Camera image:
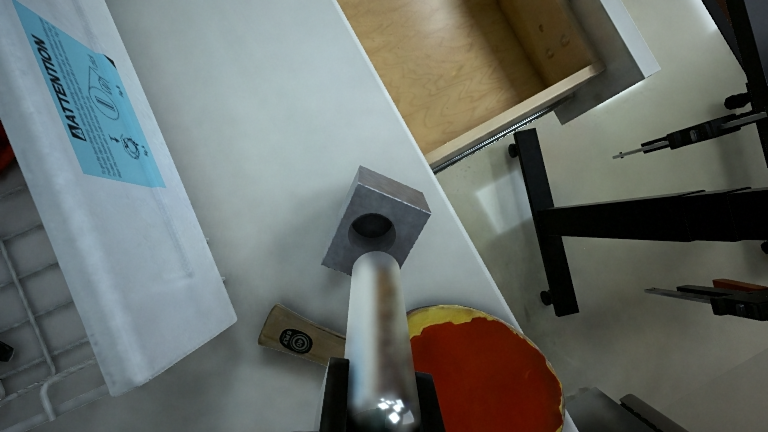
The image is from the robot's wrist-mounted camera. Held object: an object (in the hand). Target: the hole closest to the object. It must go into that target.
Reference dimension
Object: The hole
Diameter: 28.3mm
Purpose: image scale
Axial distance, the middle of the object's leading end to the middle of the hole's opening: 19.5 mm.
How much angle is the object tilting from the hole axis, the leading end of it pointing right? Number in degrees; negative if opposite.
-0.1
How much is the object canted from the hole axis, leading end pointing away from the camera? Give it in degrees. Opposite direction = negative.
-0.5
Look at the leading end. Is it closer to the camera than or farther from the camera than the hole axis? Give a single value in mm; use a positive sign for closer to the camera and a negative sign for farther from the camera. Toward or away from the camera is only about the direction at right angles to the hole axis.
-11.7
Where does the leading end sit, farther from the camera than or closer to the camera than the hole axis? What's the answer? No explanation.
farther
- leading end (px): (376, 270)
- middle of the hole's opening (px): (372, 235)
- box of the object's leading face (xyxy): [352, 249, 399, 289]
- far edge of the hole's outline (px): (372, 256)
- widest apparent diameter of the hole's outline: 48 px
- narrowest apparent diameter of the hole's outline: 43 px
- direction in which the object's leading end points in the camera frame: [-0.04, -0.41, 0.91]
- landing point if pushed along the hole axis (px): (375, 252)
